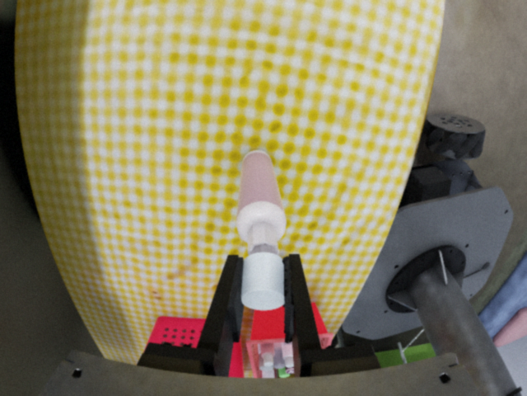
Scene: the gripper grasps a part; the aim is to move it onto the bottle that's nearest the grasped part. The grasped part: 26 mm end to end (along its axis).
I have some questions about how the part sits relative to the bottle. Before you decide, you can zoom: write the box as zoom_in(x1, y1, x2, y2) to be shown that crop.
zoom_in(220, 220, 330, 330)
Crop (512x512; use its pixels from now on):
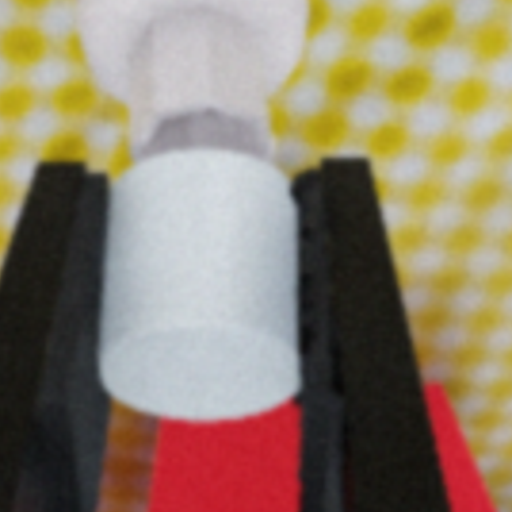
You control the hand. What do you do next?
Tilt the part's back end 4° to the right and 10° toward the viewer, pivoting on its leading end. Then push it straight on.
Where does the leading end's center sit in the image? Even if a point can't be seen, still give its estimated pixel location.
(204, 205)
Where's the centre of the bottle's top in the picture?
(203, 155)
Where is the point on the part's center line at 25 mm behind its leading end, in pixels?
(201, 371)
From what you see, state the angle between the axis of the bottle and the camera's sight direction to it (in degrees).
42°
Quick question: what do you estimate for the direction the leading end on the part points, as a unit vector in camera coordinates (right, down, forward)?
[0.01, -0.65, 0.76]
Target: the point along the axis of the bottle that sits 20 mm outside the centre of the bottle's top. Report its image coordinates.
(210, 260)
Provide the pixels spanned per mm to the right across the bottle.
7.2
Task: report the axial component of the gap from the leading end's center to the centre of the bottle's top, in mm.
10 mm
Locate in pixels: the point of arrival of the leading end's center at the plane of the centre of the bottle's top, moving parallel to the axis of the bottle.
(200, 154)
